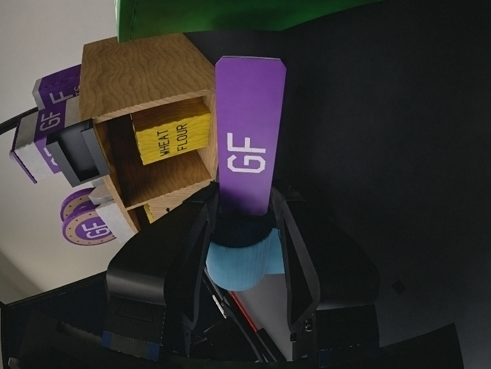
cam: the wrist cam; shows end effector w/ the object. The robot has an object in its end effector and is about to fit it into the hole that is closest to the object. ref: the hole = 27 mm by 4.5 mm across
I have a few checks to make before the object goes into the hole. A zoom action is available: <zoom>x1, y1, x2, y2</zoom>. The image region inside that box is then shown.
<zoom>130, 60, 360, 290</zoom>
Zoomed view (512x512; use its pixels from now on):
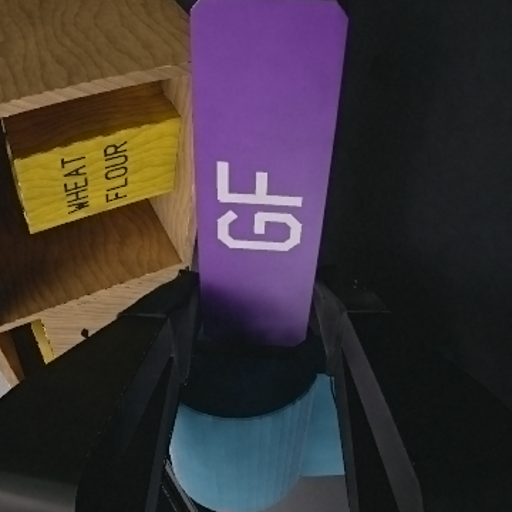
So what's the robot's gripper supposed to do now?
Tilt the object's tail end 3° farther from the camera, pivoting on its leading end. Move the object 5 mm left and 2 mm closer to the camera. Then slide it straight in.
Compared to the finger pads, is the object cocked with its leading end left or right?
left
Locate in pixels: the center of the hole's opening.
(236, 349)
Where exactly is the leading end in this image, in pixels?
(254, 339)
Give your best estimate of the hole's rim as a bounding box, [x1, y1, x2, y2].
[182, 340, 289, 358]
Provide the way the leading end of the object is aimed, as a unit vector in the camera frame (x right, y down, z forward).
[-0.04, 0.74, 0.67]
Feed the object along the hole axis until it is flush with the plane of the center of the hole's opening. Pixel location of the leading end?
(254, 342)
